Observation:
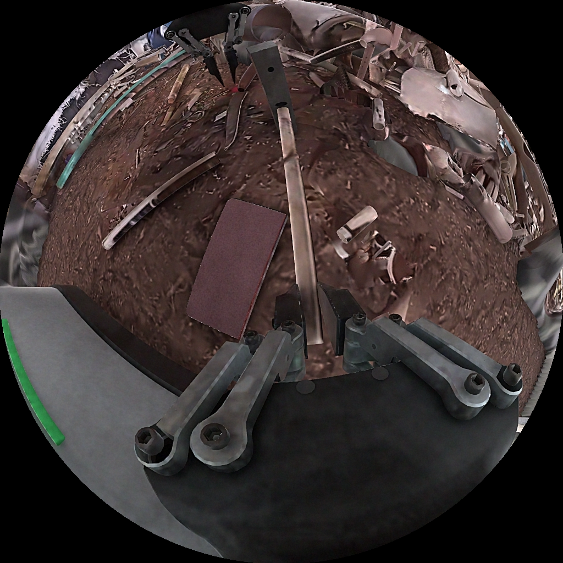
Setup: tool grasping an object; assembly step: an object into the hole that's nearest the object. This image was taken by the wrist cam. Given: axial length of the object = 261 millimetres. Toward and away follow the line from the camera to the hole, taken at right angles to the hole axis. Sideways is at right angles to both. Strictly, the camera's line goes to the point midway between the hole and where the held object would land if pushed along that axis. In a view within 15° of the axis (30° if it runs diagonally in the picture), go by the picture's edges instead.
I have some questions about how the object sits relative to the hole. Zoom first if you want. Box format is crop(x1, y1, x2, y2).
crop(240, 50, 340, 150)
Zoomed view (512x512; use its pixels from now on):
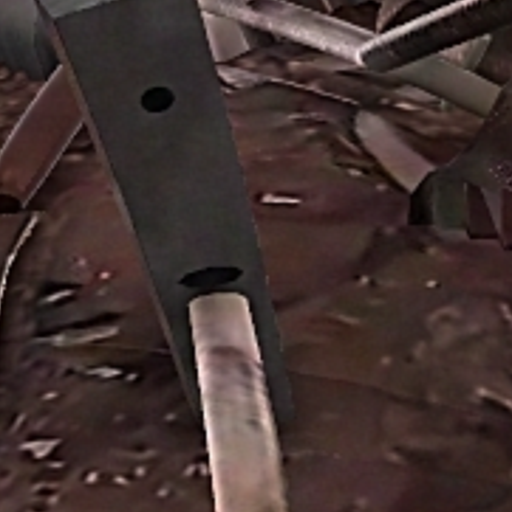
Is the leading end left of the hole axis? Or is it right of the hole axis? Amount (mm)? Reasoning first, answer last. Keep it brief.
Leading end at (217, 300), hole at (211, 277)
Gap along the axis ≈ 11.3 mm
Pushed straight in, it lands at (204, 277)
Its miss has a component of 6.4 px left
Scale that way ≈ 3.93 px/mm
Offset = 6.4 / 3.93 = 1.6 mm
=> 1.6 mm left
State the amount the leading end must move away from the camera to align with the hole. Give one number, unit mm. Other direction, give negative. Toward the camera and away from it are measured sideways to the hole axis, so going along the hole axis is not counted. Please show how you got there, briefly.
Leading end at (217, 300), hole at (211, 277)
Gap along the axis ≈ 11.3 mm
Pushed straight in, it lands at (204, 277)
Its miss has a component of 2.1 px toward the camera
Scale that way ≈ 2.81 px/mm
Offset = 2.1 / 2.81 = 0.7 mm
=> 0.7
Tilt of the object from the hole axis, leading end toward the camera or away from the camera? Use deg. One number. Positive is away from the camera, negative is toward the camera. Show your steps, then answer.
Leading end at (217, 300)
50 mm back along its center line: (234, 394)
If it were straight, that would be at (283, 421)
The difference has a component of 37.3 px toward the camera
At about 2.97 px/mm, that's 37.3 / 2.97 = 12.6 mm
Its tail end leans asin(12.6 / 50) = 15° that way, so its leading end points away from the camera
=> 15
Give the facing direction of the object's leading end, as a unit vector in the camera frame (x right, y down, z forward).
[-0.07, -0.97, 0.22]
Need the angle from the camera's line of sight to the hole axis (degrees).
39
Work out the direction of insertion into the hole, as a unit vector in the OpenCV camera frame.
[-0.29, -0.96, 0.04]
